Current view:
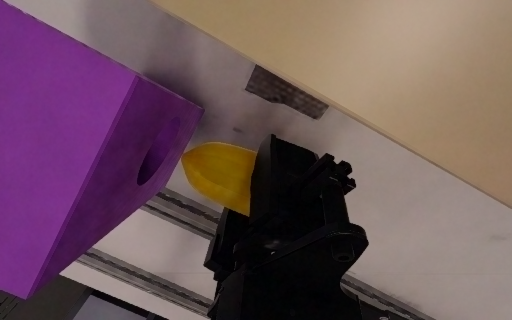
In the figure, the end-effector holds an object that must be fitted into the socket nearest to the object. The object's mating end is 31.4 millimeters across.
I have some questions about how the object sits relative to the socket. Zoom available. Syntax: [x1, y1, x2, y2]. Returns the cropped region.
[100, 70, 270, 240]
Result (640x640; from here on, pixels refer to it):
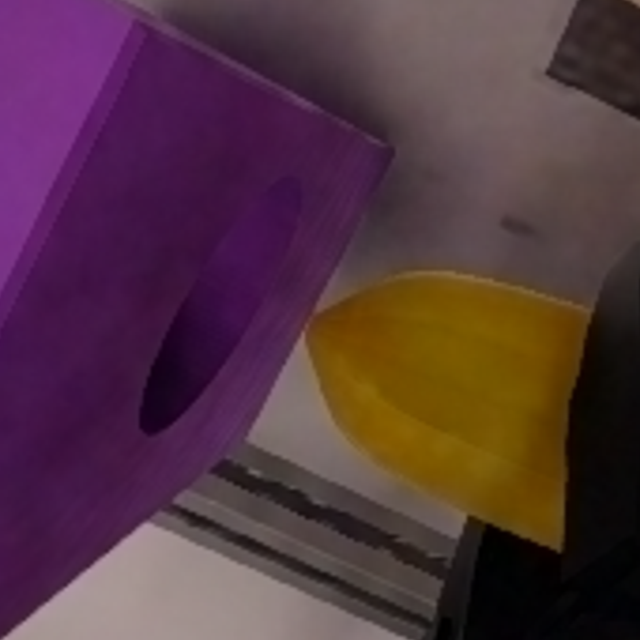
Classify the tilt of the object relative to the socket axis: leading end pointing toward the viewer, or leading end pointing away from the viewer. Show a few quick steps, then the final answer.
If it were straight, the object would be seen about 82° from end-on
It's seen about 92° from end-on
Its tail end leans 92 - 82 = 10° away from the viewer, so its leading end points toward the viewer
Answer: Toward
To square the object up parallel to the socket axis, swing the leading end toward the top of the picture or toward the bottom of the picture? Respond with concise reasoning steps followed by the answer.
Leading end at [306, 326]
30 mm back along its center line: [526, 408]
If it were straight, that would be at [521, 438]
The difference has a component of 29.8 px toward the top of the picture
At about 7.74 px/mm, that's 29.8 / 7.74 = 3.9 mm
Its tail end leans asin(3.9 / 30) = 7° that way, so its leading end points toward the bottom of the picture
Answer: Up
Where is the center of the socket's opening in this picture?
[227, 304]
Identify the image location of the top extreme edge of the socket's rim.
[300, 178]
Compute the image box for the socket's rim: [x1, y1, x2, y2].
[139, 175, 302, 435]
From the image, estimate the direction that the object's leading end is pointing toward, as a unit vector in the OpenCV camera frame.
[-0.88, -0.36, -0.32]
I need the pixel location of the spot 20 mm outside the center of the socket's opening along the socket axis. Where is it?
[380, 383]
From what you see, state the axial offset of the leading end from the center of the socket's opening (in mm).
8.7
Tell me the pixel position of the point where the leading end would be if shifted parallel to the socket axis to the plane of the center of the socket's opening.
[241, 292]
